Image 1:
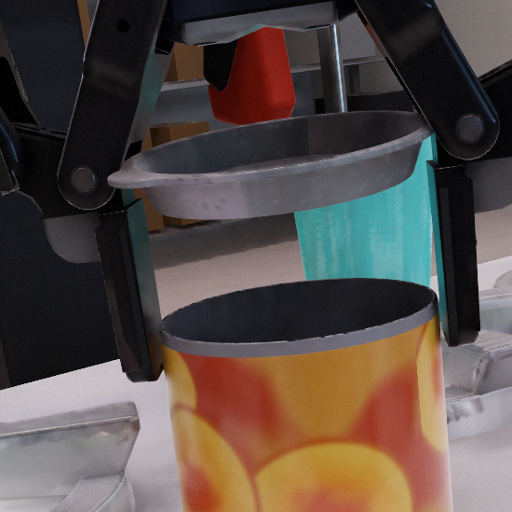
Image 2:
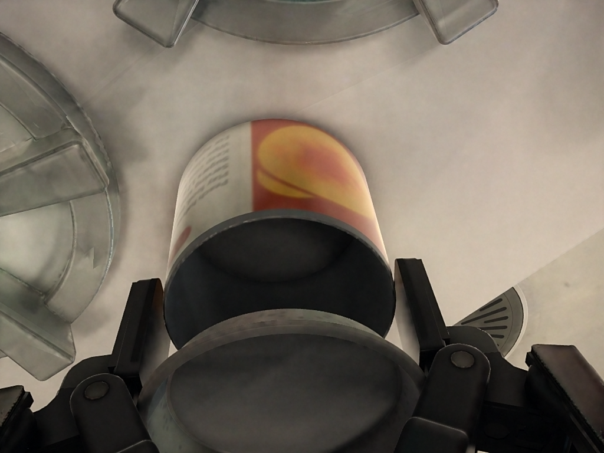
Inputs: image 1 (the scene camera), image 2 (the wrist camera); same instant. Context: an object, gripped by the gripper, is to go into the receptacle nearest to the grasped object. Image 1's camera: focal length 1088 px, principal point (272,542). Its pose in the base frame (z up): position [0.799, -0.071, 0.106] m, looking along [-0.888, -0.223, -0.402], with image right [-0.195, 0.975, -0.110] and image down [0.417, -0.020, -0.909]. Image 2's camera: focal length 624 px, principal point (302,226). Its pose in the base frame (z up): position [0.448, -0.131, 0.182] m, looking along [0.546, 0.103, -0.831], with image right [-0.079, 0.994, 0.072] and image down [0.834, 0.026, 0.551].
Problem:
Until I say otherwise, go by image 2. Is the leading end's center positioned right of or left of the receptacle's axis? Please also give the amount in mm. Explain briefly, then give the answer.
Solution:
Leading end at (285,392), receptacle at (281,313)
Gap along the axis ≈ 26.3 mm
Pushed straight in, it lands at (280,316)
Its miss has a component of 1.0 px left
Scale that way ≈ 3.73 px/mm
Offset = 1.0 / 3.73 = 0.3 mm
Final answer: 0.3 mm left

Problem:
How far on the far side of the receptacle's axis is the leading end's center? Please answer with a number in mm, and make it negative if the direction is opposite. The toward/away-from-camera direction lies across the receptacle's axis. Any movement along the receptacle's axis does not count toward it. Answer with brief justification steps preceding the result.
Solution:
Image 2: leading end at (285,392), receptacle at (281,313)
Image 1: leading end at (282,186), receptacle at (296,307)
Let g be the gap along the axis, d the offset away from image 2's camera, and s the offset to the right in image 2
s ≈ -0.3 mm
In image 2 it looks 18.3 mm out along the axis: 0.66 g + 0.75 d = 18.3
In image 1 it looks 25.5 mm out along the axis: 0.98 g - 0.2 d - 0.02 s = 25.5
Solving: g = 26.3 mm, d = 1.3 mm
Final answer: +1.3

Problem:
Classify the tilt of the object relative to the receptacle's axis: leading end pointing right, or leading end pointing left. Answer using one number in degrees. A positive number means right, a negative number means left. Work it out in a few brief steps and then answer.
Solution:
Leading end at (285,392)
10 mm back along its center line: (286,429)
If it were straight, that would be at (287,427)
The difference has a component of 0.9 px left
At about 4.53 px/mm, that's 0.9 / 4.53 = 0.2 mm
Its back end leans asin(0.2 / 10) = 1° that way, so its leading end points right
Final answer: +1

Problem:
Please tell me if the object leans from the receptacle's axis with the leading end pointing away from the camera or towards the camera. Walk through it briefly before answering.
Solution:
If it were straight, the object would be seen about 48° from end-on
It's seen about 53° from end-on
Its back end leans 53 - 48 = 5° away from the camera, so its leading end points towards the camera
Final answer: towards
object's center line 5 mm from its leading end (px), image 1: (279,162)
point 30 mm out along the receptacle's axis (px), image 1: (282,167)
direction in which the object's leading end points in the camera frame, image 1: [0.14, 0.87, 0.47]
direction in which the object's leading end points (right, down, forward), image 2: [-0.05, -0.62, 0.78]
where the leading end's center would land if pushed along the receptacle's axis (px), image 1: (295,309)

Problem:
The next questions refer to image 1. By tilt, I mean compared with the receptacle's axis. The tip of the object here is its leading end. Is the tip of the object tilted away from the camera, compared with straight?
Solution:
Yes
